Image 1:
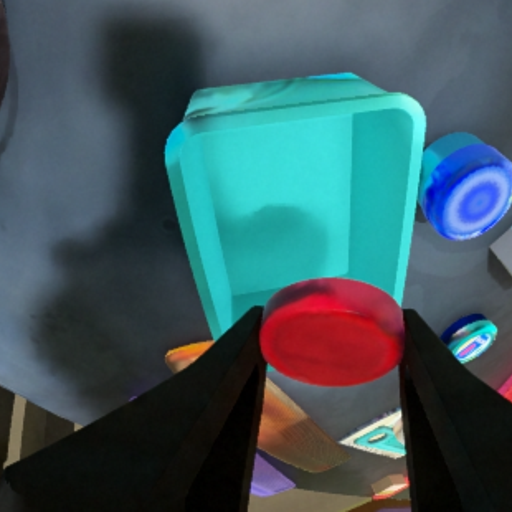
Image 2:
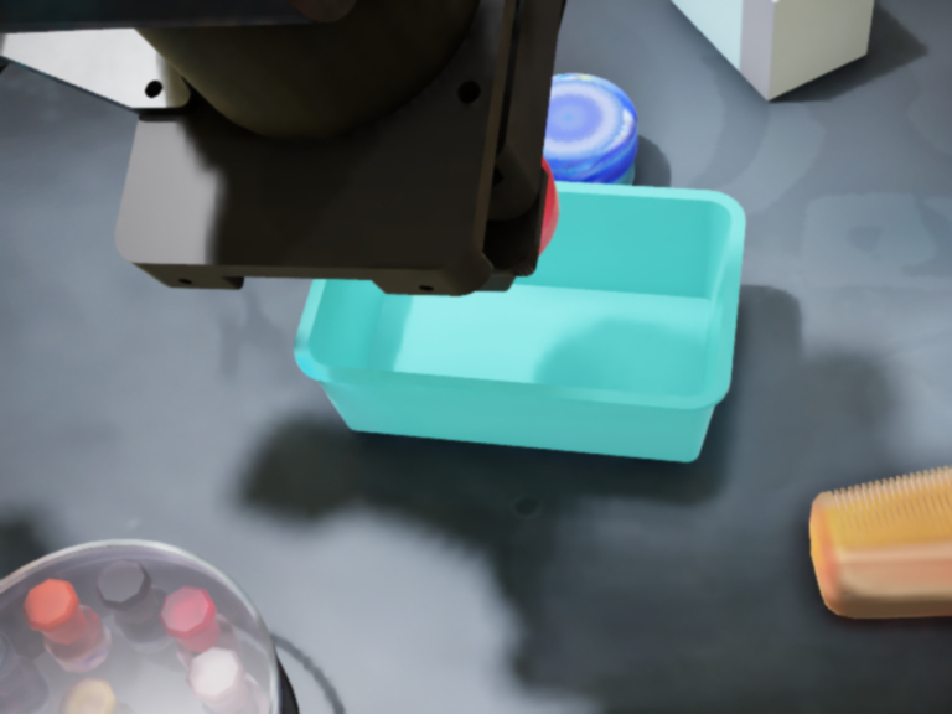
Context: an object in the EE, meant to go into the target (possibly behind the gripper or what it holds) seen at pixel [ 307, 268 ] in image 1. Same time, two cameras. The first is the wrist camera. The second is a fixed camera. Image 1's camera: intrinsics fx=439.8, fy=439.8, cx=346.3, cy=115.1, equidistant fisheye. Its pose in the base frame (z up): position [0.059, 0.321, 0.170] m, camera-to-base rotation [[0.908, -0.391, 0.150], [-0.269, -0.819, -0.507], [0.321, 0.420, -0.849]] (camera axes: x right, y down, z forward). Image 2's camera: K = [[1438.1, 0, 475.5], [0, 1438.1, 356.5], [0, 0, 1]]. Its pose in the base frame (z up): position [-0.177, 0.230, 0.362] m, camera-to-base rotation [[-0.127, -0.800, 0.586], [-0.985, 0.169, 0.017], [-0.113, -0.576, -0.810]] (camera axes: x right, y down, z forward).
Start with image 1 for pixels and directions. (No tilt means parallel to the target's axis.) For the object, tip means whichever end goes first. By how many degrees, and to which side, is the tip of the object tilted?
18.3° to the right
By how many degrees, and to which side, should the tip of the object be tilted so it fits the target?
18.3° to the left
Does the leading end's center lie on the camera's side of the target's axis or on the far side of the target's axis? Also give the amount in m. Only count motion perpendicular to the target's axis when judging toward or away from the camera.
0.0063 m to the camera's side
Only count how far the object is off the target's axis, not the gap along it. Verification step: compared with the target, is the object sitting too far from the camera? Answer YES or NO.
NO
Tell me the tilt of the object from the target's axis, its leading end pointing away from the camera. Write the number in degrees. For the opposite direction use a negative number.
4.3
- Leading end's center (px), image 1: [332, 322]
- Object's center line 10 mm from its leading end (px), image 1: [332, 354]
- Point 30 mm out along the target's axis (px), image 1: [338, 345]
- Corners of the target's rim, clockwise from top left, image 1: [174, 135], [415, 104], [387, 337], [234, 372]
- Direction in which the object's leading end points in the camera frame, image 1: [0.00, -0.44, 0.90]
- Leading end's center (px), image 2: [485, 211]
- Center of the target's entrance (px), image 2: [521, 281]
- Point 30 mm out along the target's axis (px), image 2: [510, 202]
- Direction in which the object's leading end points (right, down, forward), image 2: [0.17, 0.28, 0.94]
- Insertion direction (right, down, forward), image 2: [0.11, 0.58, 0.81]
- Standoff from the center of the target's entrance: 0.0267 m
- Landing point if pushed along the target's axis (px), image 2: [497, 281]
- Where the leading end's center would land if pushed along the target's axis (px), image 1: [305, 253]
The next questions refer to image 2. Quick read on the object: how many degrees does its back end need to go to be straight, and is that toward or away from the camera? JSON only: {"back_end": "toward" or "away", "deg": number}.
{"back_end": "away", "deg": 18.0}
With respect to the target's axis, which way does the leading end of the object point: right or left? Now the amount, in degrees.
5.3° right
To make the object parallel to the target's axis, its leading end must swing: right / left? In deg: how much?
5.3° left
